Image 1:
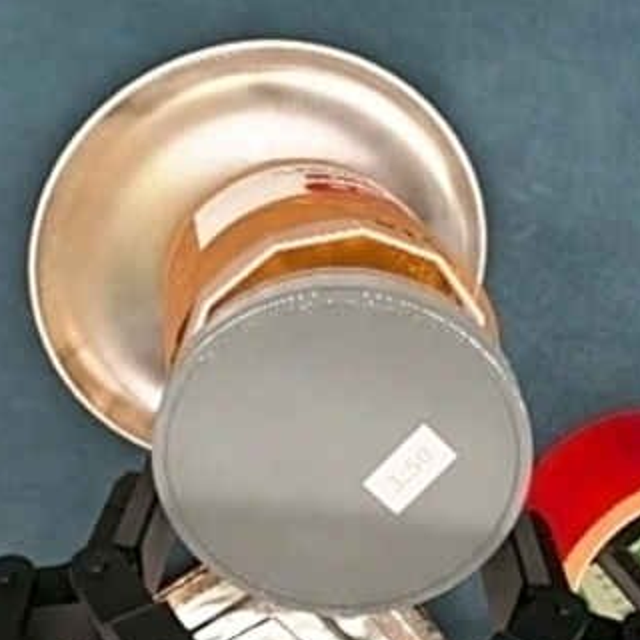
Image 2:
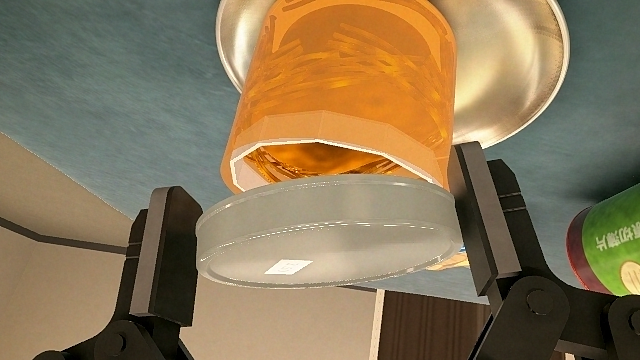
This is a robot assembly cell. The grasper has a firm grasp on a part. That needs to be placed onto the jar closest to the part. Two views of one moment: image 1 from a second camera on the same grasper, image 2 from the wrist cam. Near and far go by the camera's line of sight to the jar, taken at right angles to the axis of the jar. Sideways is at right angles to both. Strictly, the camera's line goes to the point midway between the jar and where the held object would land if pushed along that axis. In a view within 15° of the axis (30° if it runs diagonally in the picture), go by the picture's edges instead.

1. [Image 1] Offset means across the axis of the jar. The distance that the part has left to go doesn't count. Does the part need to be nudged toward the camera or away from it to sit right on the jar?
Toward it
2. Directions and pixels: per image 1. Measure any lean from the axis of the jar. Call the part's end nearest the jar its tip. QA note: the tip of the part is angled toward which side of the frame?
Right
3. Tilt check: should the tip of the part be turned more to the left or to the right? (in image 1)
left
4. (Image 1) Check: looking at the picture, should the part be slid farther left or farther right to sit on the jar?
Farther right
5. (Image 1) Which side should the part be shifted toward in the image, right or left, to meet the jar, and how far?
Right, 5.4 mm
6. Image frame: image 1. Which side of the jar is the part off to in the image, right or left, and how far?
Left, 5.4 mm
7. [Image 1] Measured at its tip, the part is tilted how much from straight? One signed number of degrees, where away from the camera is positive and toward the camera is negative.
+10°
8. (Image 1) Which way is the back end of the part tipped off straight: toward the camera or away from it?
The back end is tipped toward the camera.
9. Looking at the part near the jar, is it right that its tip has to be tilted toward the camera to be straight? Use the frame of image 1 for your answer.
Yes
